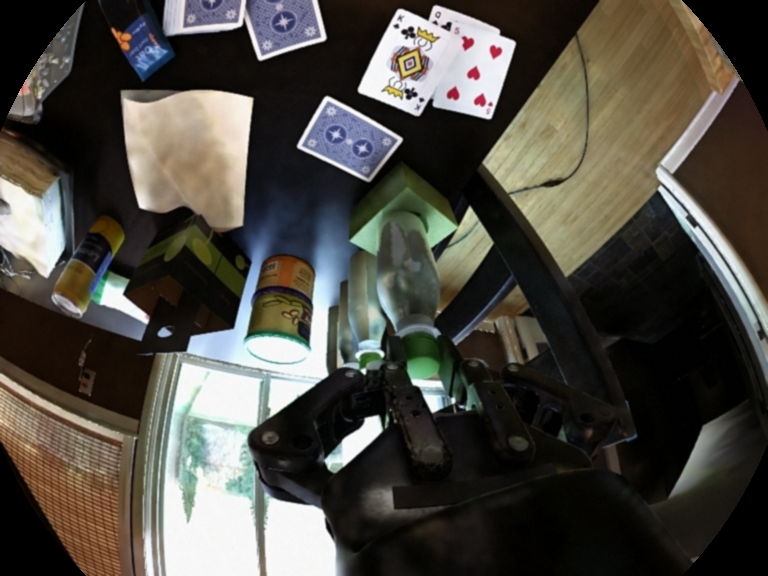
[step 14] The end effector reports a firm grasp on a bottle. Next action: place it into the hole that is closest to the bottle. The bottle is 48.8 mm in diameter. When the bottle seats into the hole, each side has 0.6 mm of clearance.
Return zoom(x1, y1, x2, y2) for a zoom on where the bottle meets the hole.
zoom(250, 140, 510, 400)
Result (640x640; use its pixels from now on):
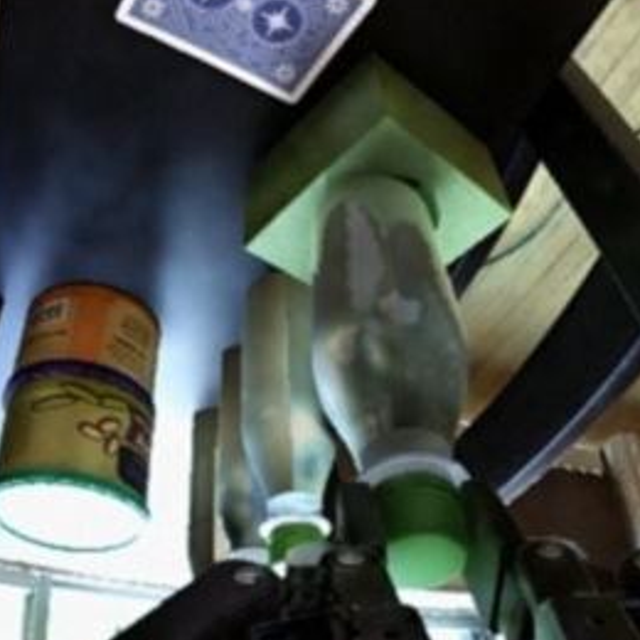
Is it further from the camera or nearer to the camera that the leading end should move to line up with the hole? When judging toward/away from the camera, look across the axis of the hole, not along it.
Further
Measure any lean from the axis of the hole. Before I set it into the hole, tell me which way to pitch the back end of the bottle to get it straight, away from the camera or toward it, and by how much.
Away from the camera by 14°
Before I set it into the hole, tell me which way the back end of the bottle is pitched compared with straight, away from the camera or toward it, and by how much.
Toward the camera by 14°
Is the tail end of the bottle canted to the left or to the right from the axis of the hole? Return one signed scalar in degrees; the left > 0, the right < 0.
0
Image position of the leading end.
[371, 229]
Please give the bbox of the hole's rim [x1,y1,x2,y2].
[322, 173, 440, 263]
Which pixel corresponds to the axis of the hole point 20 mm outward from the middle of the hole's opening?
[387, 253]
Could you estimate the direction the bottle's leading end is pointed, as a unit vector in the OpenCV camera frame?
[-0.02, -0.62, 0.78]
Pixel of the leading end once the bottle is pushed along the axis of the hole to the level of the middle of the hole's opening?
[369, 218]
